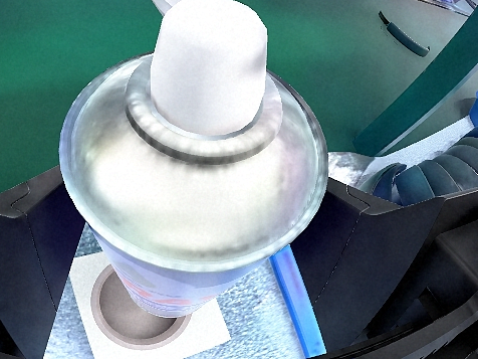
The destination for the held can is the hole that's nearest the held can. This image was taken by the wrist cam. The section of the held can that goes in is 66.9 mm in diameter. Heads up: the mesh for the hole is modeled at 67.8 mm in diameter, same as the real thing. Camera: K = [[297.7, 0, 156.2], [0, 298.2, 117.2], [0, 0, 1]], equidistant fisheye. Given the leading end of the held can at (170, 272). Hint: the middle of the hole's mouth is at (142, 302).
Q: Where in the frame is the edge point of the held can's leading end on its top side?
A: (169, 229)
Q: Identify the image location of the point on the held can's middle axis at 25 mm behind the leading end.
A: (172, 264)
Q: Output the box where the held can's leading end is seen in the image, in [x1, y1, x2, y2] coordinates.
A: [123, 230, 217, 317]
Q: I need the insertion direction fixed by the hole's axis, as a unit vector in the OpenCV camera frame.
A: [-0.10, 0.54, 0.83]
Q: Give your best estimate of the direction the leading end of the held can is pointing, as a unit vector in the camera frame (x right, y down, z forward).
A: [0.00, 0.66, 0.75]
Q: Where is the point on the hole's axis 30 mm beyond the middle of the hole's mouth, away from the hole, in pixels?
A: (145, 304)
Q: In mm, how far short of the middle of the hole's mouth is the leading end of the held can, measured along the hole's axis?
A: Can't tell exactly from nearly end-on: probably 0 to 23 mm. A side view would settle it.
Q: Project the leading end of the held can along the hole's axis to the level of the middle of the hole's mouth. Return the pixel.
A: (168, 273)
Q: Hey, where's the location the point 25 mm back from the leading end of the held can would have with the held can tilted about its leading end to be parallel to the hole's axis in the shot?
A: (176, 270)
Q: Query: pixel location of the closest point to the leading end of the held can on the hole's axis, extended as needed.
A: (143, 303)
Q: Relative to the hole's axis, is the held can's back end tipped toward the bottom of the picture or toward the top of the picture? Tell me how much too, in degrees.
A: 8.3° up
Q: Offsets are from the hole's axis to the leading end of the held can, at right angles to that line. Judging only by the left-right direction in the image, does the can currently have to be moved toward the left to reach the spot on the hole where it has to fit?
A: Yes
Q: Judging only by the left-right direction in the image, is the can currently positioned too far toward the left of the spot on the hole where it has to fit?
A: No
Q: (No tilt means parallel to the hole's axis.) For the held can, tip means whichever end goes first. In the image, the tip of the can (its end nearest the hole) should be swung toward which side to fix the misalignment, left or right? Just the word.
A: left
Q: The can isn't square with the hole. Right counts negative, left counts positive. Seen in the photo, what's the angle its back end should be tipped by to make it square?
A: -5.7°
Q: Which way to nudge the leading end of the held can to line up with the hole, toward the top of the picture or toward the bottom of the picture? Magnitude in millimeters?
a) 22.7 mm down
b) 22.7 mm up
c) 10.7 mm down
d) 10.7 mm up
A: a
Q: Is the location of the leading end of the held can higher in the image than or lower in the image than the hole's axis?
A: Higher
